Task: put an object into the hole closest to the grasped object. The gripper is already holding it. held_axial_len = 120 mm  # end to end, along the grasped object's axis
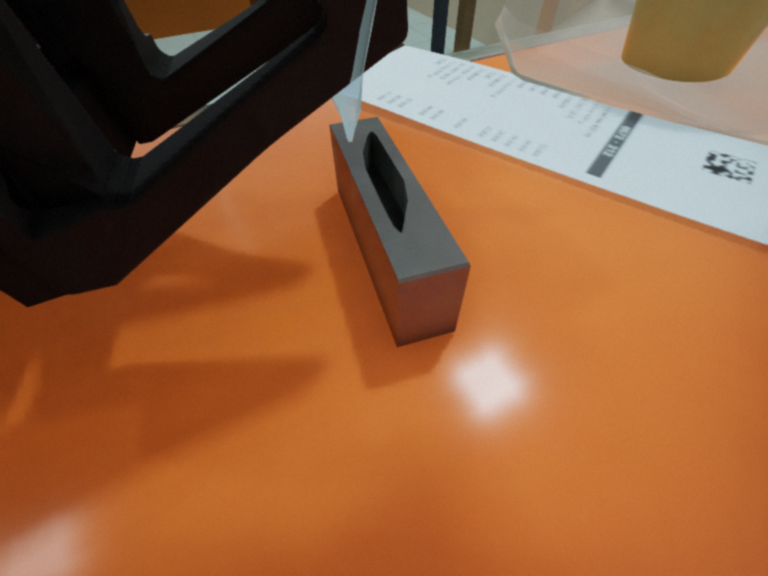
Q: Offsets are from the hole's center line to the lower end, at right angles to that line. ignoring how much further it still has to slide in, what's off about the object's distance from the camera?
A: it's too far
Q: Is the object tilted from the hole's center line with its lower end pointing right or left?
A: Left
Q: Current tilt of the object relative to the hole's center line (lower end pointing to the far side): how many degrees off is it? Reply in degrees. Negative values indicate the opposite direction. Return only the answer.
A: -1
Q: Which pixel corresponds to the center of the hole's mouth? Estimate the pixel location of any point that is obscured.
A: [384, 174]
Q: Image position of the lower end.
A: [337, 95]
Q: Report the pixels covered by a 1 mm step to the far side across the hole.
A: 2.0
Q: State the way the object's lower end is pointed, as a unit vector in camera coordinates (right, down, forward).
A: [-0.20, 0.65, 0.73]
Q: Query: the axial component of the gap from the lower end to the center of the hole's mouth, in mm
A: 22.3 mm
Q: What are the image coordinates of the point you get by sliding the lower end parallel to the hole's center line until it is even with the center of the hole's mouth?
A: [345, 174]
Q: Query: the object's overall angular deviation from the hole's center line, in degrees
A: 12°
